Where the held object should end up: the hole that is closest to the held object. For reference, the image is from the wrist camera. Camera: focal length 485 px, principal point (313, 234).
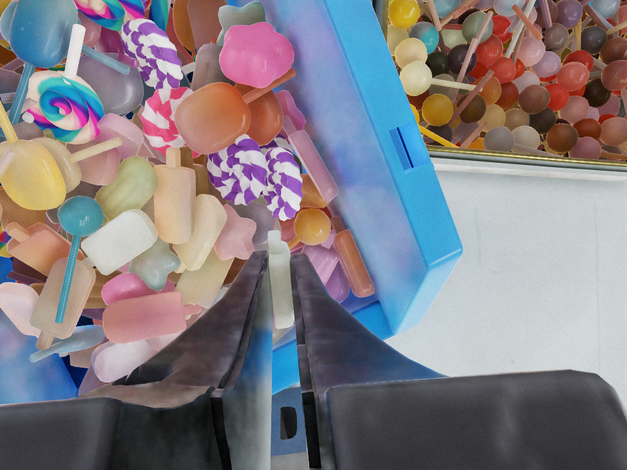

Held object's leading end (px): (285, 319)
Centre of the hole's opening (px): (288, 422)
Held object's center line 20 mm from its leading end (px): (280, 268)
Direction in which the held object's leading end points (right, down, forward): [0.04, 0.86, 0.51]
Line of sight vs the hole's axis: 38°
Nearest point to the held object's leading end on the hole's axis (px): (262, 307)
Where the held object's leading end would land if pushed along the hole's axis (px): (308, 436)

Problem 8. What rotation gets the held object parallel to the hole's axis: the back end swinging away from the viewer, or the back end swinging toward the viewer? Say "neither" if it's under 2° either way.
neither

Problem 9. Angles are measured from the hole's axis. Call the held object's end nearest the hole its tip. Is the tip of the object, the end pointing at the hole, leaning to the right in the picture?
No

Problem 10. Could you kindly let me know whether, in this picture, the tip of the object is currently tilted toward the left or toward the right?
The tip is tilted toward the left.

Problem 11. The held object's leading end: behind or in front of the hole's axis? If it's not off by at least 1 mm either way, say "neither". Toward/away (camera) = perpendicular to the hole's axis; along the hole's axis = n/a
In front
